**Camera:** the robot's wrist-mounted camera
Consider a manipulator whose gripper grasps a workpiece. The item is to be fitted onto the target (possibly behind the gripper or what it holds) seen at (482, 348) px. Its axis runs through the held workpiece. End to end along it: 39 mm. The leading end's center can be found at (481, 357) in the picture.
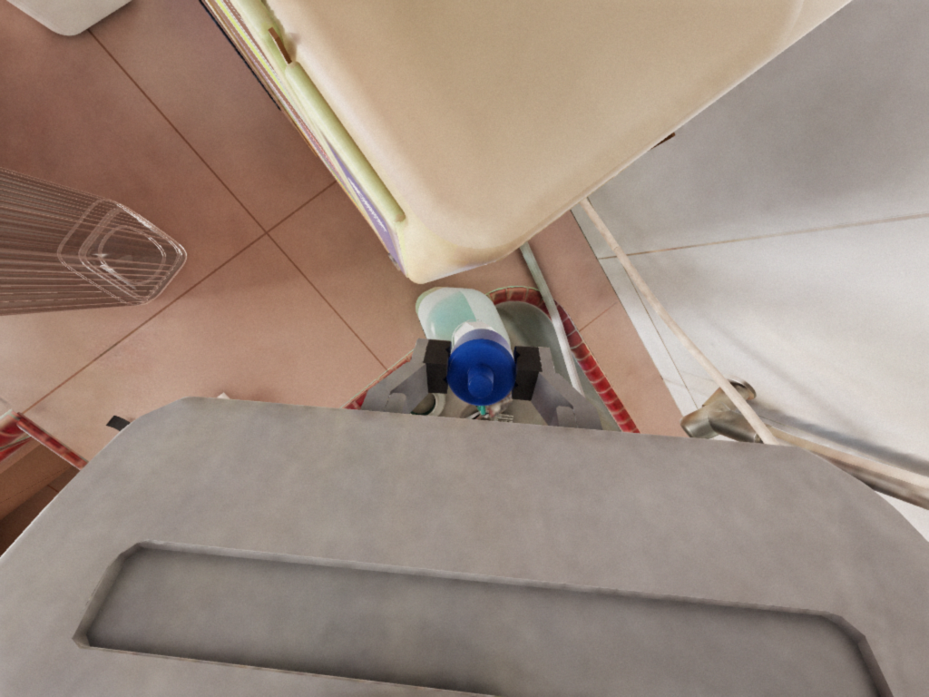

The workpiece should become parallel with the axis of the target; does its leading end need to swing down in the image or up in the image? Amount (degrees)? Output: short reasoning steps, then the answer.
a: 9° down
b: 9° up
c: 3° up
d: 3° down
Leading end at (481, 357)
30 mm back along its center line: (480, 379)
If it were straight, that would be at (500, 375)
The difference has a component of 3.5 px down in the image
At about 2.48 px/mm, that's 3.5 / 2.48 = 1.4 mm
Its back end leans asin(1.4 / 30) = 3° that way, so its leading end points up in the image
Final answer: d

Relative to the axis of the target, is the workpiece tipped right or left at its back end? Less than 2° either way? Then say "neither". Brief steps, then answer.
Leading end at (481, 357)
30 mm back along its center line: (480, 379)
If it were straight, that would be at (500, 375)
The difference has a component of 19.3 px left
At about 2.5 px/mm, that's 19.3 / 2.5 = 7.7 mm
Its back end leans asin(7.7 / 30) = 15° that way, so its leading end points right
Final answer: Left

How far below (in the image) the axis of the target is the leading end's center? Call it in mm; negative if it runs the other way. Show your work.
Leading end at (481, 357), target at (482, 348)
Gap along the axis ≈ 7.0 mm
Pushed straight on, it lands at (478, 354)
Its miss has a component of 6.0 px down in the image
Scale that way ≈ 1.94 px/mm
Offset = 6.0 / 1.94 = 3.1 mm
Final answer: 3.1
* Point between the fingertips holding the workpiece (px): (482, 351)
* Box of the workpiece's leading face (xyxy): [452, 328, 511, 385]
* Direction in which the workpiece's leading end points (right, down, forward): [0.07, -0.25, 0.97]
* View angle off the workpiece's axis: 16°
